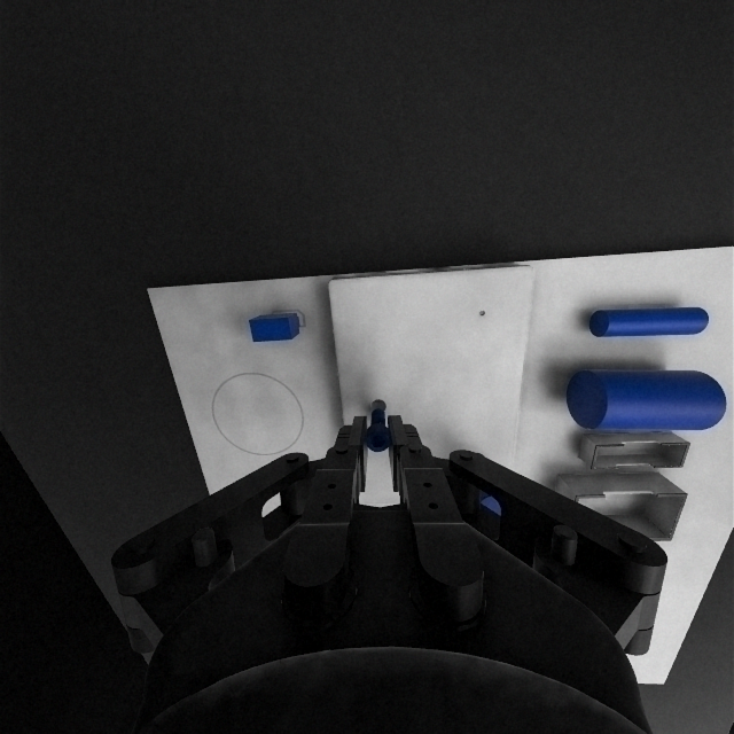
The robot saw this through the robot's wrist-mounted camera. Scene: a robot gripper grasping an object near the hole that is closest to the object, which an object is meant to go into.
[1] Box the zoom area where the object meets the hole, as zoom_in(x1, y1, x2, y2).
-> zoom_in(320, 370, 440, 490)
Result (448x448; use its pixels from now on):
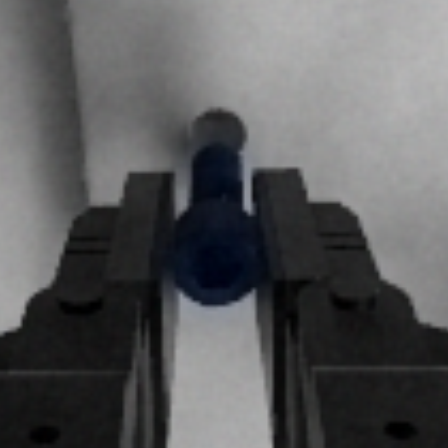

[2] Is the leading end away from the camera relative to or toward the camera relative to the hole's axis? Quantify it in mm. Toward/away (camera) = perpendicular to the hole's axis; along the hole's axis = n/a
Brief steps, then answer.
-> Leading end at x=216, y=165, hole at x=217, y=135
Gap along the axis ≈ 2.0 mm
Pushed straight in, it lands at x=217, y=159
Its miss has a component of 24.0 px away from the camera
Scale that way ≈ 5.53 px/mm
Offset = 24.0 / 5.53 = 4.3 mm
Answer: Away, 4.3 mm

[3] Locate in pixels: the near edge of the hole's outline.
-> x=218, y=109

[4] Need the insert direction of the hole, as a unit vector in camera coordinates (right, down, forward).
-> [0.05, -0.33, 0.94]

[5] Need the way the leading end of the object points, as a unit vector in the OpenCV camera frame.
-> [0.05, -0.36, 0.93]

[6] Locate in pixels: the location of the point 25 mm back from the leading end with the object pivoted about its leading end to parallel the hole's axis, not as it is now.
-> x=214, y=251
